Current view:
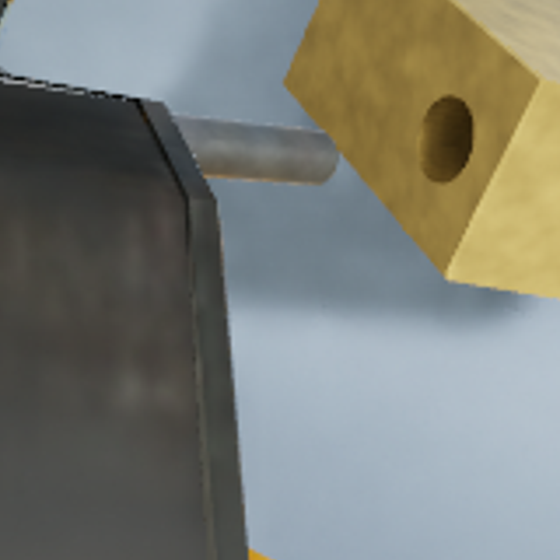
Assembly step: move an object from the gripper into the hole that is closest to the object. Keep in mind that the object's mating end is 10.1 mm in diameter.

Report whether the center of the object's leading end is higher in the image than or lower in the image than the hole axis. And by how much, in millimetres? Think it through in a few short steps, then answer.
Leading end at [325, 158], hole at [445, 139]
Gap along the axis ≈ 17.2 mm
Pushed straight in, it lands at [442, 181]
Its miss has a component of 41.9 px toward the bottom of the picture
Scale that way ≈ 8.17 px/mm
Offset = 41.9 / 8.17 = 5.1 mm
So: Lower, 5.1 mm
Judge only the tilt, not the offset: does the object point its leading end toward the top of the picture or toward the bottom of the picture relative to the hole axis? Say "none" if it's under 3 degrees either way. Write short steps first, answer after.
Leading end at [325, 158]
10 mm back along its center line: [254, 151]
If it were straight, that would be at [253, 143]
The difference has a component of 7.4 px toward the bottom of the picture
At about 8.66 px/mm, that's 7.4 / 8.66 = 0.9 mm
Its rear end leans asin(0.9 / 10) = 5° that way, so its leading end points toward the top of the picture
So: Up
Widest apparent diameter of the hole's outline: 89 px
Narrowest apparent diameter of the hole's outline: 55 px
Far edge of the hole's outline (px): [418, 134]
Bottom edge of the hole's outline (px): [437, 183]
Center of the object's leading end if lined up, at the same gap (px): [328, 114]
